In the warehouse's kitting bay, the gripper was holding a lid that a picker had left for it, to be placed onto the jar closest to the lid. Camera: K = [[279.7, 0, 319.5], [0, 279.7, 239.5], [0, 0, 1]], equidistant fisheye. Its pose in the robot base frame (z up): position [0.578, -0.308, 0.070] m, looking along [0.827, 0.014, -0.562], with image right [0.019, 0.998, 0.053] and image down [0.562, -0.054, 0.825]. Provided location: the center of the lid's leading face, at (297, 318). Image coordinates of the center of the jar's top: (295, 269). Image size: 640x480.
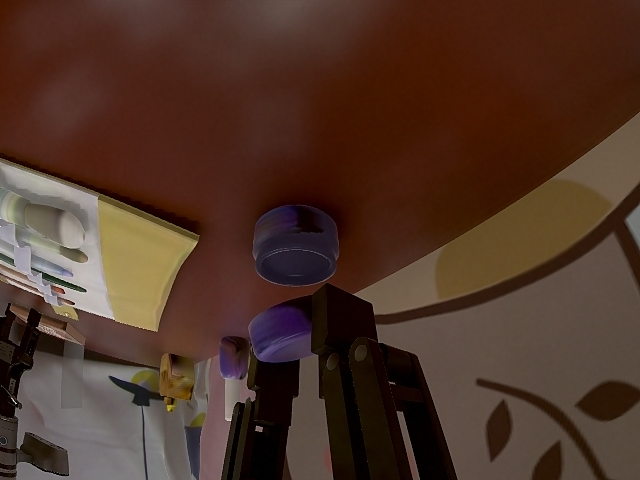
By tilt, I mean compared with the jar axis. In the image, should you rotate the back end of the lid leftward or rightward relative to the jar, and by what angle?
Leftward, 15.0°
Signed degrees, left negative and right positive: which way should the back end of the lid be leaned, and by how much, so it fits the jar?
-15.0°
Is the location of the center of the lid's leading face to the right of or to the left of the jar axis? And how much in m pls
right, 0.0004 m
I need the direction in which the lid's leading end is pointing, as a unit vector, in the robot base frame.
[0.02, -0.26, -0.97]
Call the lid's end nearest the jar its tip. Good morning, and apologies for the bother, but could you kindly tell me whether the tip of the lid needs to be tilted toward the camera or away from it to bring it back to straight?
Toward
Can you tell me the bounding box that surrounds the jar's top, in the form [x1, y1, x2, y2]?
[255, 247, 336, 286]
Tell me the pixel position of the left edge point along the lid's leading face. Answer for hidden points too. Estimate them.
(248, 330)
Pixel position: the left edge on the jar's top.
(255, 269)
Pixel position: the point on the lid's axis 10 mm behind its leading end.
(306, 345)
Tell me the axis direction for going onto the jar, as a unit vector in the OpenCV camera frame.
[-0.05, -0.83, 0.56]
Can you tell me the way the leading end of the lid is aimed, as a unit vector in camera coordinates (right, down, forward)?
[-0.31, -0.77, 0.55]
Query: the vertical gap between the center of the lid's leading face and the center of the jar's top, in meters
0.0198 m
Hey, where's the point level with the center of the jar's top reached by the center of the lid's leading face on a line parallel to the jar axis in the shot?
(296, 269)
